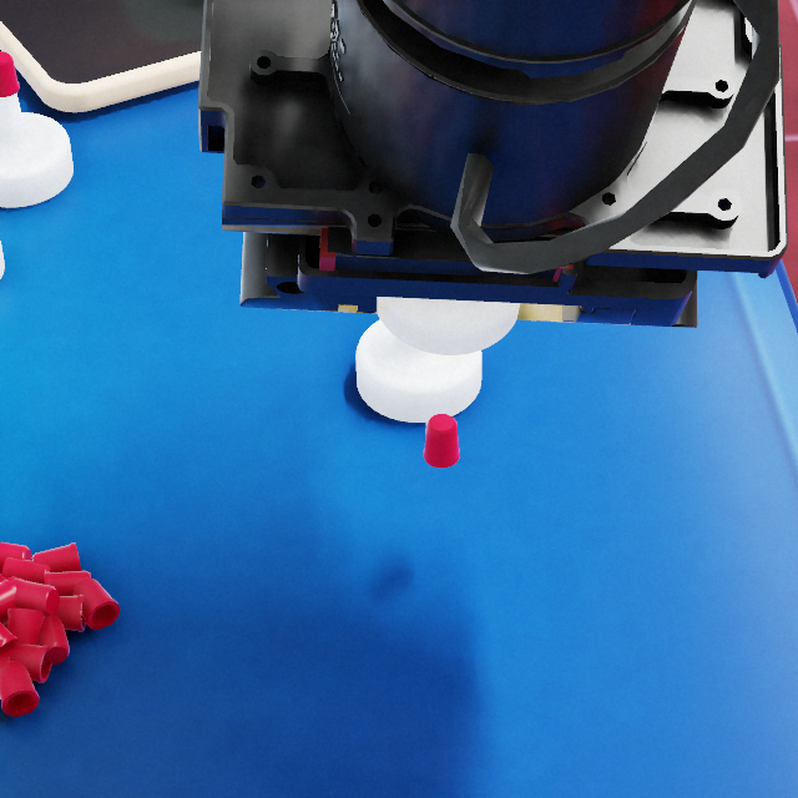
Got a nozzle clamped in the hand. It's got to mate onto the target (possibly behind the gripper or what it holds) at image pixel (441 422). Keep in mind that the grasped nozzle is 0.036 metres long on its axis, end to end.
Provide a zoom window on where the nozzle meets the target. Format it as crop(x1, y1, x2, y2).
crop(180, 190, 550, 560)
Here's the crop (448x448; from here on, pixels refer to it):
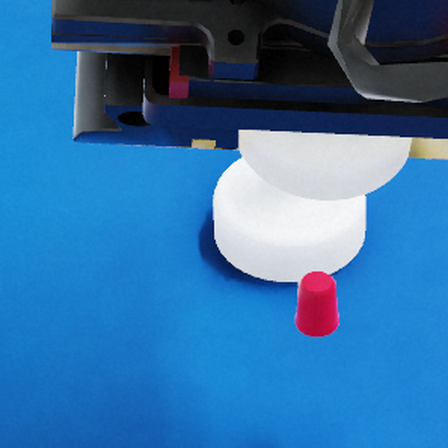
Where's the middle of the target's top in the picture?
[317, 281]
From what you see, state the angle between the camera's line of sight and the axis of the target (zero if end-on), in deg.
47.4
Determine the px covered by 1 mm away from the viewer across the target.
3.6
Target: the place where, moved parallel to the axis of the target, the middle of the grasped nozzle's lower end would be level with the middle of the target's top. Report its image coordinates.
[322, 288]
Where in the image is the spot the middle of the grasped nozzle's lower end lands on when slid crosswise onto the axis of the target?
[317, 121]
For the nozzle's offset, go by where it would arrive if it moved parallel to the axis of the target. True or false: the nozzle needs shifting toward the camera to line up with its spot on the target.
False
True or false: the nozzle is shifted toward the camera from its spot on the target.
True
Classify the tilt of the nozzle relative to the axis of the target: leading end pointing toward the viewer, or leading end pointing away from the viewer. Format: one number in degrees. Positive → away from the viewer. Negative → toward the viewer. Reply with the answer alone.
12.8
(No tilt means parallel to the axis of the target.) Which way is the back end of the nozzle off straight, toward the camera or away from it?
Toward the camera, by 12.8°.
